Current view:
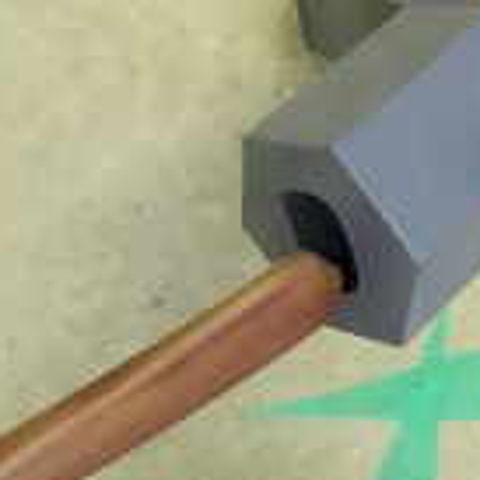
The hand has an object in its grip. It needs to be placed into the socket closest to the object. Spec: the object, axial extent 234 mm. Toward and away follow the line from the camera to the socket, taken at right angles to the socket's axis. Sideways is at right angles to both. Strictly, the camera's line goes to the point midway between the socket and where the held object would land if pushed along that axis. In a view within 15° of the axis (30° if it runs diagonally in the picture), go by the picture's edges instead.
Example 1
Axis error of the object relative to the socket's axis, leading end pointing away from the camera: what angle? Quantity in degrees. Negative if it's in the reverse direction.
-8
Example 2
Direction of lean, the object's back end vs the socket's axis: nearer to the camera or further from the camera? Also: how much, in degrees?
Further, 8°
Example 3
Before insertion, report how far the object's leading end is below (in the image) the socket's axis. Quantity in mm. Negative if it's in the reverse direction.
4
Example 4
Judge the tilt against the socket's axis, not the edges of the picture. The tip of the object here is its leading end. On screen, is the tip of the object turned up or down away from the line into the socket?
down
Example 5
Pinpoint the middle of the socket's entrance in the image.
(323, 243)
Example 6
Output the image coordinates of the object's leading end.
(336, 271)
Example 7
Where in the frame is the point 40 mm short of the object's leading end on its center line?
(104, 423)
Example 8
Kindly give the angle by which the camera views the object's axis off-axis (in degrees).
67°
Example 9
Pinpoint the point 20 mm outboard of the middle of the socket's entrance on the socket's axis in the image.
(226, 325)
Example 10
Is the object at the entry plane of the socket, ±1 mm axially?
Yes
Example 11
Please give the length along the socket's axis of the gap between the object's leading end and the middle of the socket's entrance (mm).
1 mm
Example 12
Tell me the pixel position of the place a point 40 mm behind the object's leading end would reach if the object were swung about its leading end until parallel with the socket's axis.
(131, 444)
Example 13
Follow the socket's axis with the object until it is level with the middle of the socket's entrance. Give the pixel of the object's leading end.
(339, 269)
